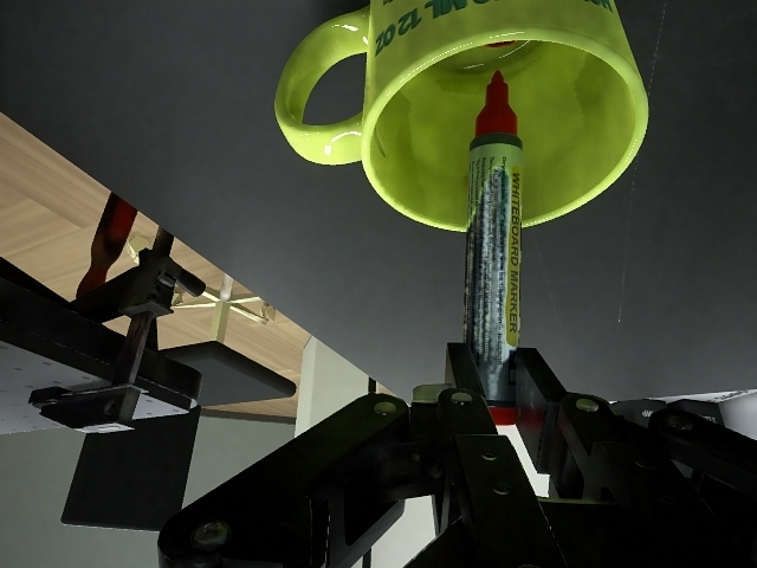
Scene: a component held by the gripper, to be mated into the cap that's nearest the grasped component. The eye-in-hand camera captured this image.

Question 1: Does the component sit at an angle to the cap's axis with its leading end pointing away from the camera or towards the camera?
Away
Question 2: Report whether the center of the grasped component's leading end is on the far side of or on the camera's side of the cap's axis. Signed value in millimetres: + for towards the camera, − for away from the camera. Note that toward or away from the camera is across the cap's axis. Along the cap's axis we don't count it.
4.8
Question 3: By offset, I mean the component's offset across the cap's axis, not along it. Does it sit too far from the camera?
No.
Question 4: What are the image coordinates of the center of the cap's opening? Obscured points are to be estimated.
(498, 36)
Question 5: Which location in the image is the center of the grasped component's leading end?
(497, 70)
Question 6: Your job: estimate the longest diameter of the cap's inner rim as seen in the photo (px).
44
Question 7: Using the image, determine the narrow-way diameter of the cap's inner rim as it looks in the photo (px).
18
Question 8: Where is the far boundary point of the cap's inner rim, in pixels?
(497, 45)
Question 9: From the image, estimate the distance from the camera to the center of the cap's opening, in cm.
20.5 cm
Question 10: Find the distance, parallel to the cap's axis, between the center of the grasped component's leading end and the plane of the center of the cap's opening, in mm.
13.6 mm
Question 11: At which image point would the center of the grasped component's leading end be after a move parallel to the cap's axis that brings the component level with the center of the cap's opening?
(498, 30)
